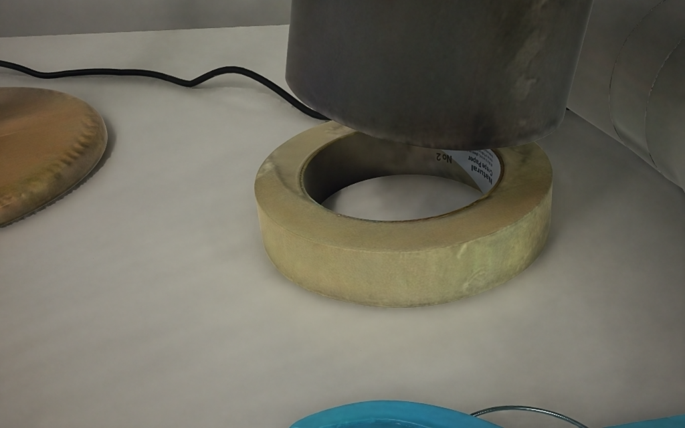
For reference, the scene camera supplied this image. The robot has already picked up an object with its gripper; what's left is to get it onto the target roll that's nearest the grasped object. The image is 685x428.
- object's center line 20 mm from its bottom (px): (433, 38)

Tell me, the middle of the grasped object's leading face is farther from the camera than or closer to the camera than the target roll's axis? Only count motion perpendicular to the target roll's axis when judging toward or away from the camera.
closer
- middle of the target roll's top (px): (400, 168)

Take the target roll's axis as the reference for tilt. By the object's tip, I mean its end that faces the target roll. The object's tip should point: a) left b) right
b

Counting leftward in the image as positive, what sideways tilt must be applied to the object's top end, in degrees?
10.7°

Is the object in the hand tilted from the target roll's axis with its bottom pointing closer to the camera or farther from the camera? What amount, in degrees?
2.0 deg closer

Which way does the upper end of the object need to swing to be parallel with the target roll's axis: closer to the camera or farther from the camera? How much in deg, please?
2.0 deg closer
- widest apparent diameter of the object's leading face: 281 px
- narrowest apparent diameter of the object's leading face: 99 px
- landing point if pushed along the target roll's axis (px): (427, 171)
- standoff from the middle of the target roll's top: 33.6 mm
